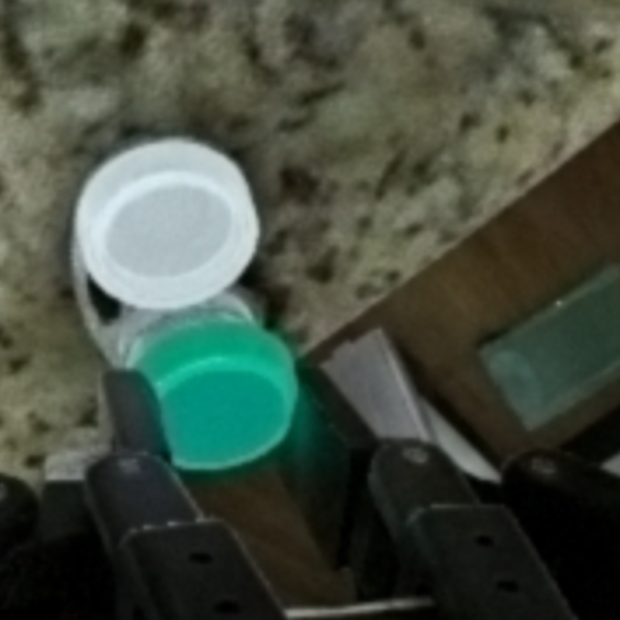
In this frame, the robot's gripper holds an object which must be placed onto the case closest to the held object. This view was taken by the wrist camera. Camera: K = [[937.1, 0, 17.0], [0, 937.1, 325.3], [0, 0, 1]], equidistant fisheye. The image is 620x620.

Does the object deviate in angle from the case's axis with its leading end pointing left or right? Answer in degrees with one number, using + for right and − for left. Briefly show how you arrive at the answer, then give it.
Leading end at [210, 383]
10 mm back along its center line: [219, 424]
If it were straight, that would be at [221, 425]
The difference has a component of 1.8 px left
At about 5.67 px/mm, that's 1.8 / 5.67 = 0.3 mm
Its back end leans asin(0.3 / 10) = 2° that way, so its leading end points right
=> 2
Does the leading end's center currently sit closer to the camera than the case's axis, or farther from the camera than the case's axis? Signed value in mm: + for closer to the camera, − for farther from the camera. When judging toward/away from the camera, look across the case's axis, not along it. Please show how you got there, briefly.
Leading end at [210, 383], case at [191, 358]
Gap along the axis ≈ 11.8 mm
Pushed straight on, it lands at [198, 338]
Its miss has a component of 17.0 px closer to the camera
Scale that way ≈ 3.56 px/mm
Offset = 17.0 / 3.56 = 4.8 mm
=> 4.8
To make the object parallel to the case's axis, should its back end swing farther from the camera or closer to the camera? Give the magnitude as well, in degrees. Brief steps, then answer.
If it were straight, the object would be seen about 49° from end-on
It's seen about 47° from end-on
Its back end leans 49 - 47 = 2° closer to the camera, so its leading end points farther from the camera
=> 2° farther
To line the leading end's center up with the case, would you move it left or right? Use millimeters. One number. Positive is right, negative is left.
-2.3
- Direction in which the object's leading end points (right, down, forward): [-0.01, -0.67, 0.74]
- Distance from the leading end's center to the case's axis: 5.3 mm
